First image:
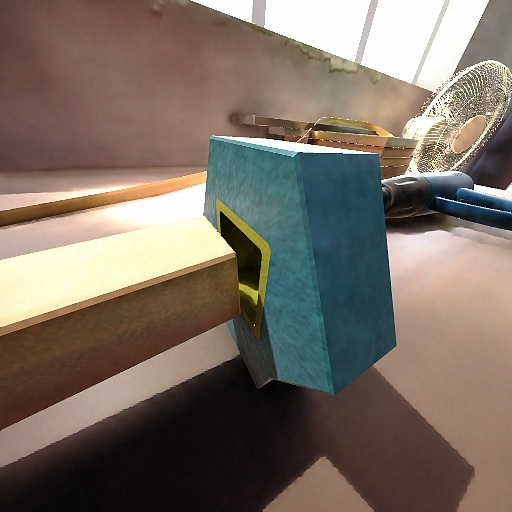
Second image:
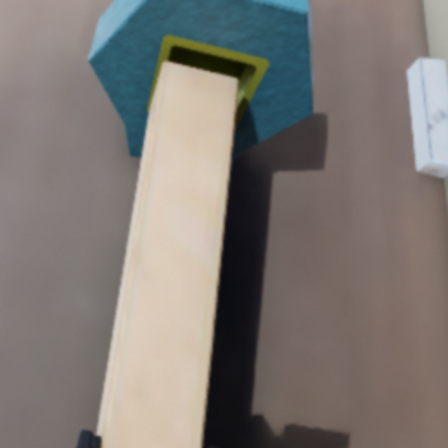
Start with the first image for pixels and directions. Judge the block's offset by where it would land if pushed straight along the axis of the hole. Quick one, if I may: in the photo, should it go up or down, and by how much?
Down, 2.4 mm

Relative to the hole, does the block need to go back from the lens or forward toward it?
Forward toward the lens, 3.9 mm.

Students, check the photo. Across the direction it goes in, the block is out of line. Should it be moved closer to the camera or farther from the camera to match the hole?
Closer

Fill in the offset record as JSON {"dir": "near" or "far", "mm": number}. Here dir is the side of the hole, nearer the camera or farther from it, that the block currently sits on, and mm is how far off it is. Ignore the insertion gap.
{"dir": "far", "mm": 3.9}

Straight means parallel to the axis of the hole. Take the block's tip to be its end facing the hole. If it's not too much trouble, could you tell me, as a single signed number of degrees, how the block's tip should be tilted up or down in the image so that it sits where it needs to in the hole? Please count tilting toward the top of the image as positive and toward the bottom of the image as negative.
-4°

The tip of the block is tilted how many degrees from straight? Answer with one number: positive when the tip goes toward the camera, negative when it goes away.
+2°

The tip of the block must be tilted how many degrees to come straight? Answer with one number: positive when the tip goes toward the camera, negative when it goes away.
-2°

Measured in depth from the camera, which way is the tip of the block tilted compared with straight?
Toward the camera
